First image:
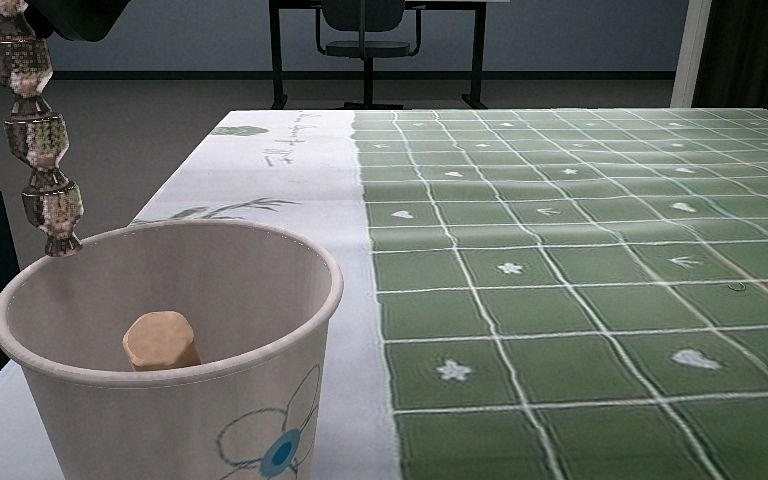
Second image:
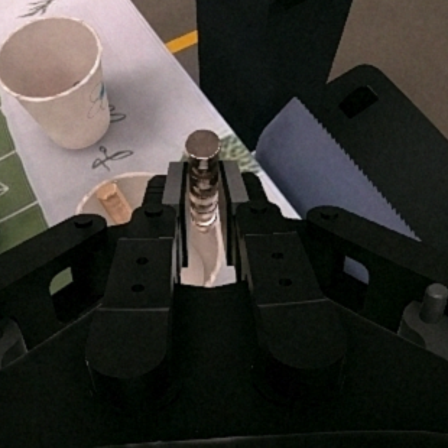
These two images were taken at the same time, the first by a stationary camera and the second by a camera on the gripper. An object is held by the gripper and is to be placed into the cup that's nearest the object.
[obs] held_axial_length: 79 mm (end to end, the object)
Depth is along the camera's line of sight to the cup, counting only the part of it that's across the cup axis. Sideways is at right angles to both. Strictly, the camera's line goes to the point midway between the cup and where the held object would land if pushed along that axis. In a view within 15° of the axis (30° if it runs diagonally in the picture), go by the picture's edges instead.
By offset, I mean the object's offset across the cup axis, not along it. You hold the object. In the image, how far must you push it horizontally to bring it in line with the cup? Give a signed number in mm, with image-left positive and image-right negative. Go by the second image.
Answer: +31 mm
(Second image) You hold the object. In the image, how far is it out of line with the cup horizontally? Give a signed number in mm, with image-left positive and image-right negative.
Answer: -31 mm
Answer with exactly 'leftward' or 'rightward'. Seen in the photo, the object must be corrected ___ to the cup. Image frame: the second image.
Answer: leftward
